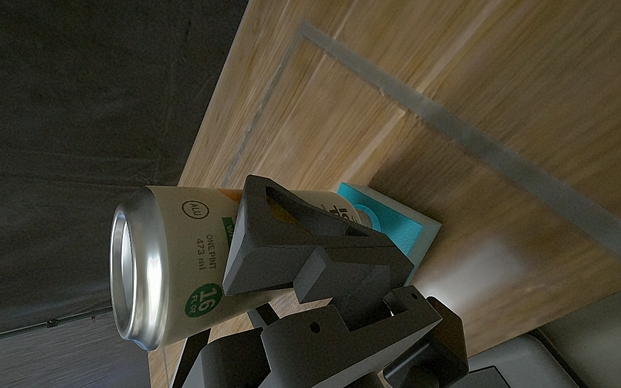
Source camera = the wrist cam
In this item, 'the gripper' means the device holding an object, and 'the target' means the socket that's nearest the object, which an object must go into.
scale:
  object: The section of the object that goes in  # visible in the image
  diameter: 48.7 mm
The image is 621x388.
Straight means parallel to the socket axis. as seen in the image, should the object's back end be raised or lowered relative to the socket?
it should be raised.
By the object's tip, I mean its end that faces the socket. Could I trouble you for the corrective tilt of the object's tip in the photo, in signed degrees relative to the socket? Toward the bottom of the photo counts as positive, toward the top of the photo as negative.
+3°
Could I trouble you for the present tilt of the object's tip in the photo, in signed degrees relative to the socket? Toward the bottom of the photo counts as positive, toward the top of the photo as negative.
-3°
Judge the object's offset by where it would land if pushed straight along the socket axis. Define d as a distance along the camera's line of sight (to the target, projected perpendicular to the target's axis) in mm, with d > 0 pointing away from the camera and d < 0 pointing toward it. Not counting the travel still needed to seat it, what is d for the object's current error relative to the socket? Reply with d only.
-2.8
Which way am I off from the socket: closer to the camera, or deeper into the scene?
Closer to the camera.
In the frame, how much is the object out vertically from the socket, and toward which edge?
4.2 mm, toward the top edge
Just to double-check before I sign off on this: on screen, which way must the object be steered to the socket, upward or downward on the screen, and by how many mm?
Downward, 4.2 mm
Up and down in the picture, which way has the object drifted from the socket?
Up
